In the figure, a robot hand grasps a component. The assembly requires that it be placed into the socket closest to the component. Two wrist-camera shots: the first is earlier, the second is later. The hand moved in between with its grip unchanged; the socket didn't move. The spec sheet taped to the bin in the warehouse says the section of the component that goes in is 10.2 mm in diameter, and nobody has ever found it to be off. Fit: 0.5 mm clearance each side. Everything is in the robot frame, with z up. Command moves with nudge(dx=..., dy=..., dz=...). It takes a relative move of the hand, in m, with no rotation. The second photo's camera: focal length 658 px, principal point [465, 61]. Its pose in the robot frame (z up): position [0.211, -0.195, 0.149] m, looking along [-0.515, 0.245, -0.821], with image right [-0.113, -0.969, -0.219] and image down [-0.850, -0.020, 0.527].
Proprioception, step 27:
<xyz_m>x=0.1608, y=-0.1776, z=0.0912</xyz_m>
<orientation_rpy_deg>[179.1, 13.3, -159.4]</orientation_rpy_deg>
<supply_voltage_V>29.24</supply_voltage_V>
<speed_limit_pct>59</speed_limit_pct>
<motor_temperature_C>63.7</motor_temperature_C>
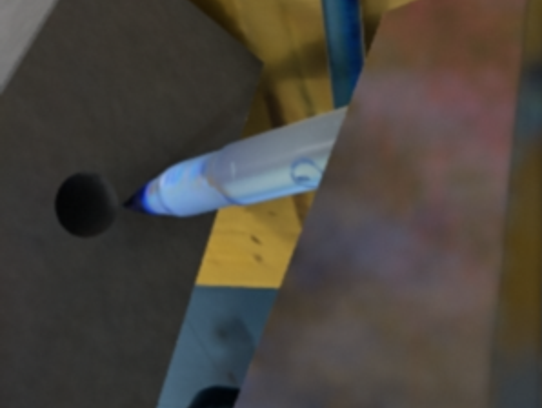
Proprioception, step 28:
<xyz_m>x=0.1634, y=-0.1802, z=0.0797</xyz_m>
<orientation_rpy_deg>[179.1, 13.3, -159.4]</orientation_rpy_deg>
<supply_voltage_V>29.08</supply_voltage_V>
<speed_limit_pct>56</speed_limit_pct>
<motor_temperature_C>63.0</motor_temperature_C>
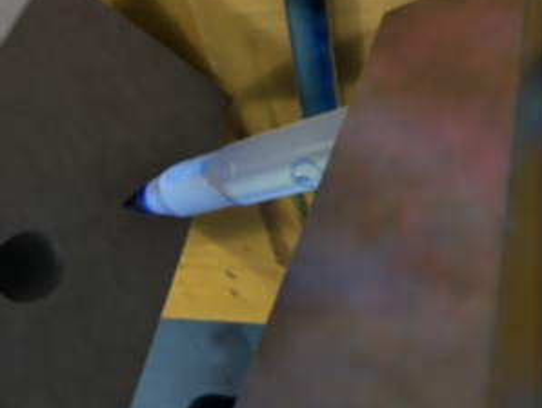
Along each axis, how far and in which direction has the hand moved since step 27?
x=0.0026, y=-0.0026, z=-0.0115
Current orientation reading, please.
[179.1, 13.3, -159.4]
